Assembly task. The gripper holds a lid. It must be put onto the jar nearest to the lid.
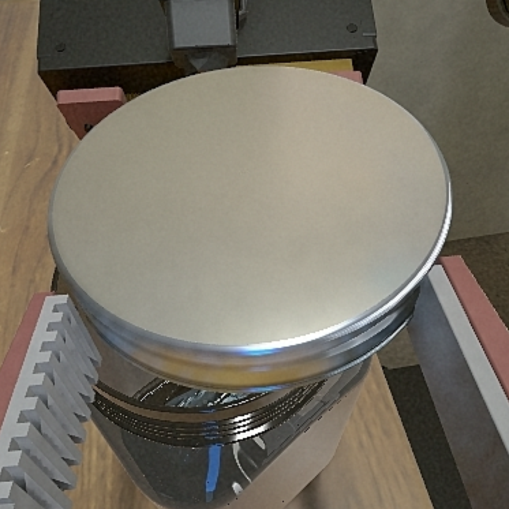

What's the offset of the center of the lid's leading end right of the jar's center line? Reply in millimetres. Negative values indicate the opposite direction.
13.9

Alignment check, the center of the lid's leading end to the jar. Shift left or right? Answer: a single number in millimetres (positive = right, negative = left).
-13.9

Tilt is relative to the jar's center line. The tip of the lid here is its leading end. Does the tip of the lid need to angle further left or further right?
Further left

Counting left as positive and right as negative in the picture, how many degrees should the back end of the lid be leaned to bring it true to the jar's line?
-3°

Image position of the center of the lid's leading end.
(252, 224)

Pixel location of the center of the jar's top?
(199, 267)

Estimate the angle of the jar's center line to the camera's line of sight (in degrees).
37 degrees

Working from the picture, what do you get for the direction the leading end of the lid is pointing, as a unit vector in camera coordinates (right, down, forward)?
[0.08, 0.59, 0.80]

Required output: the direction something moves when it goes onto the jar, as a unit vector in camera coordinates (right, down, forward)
[0.03, 0.59, 0.80]
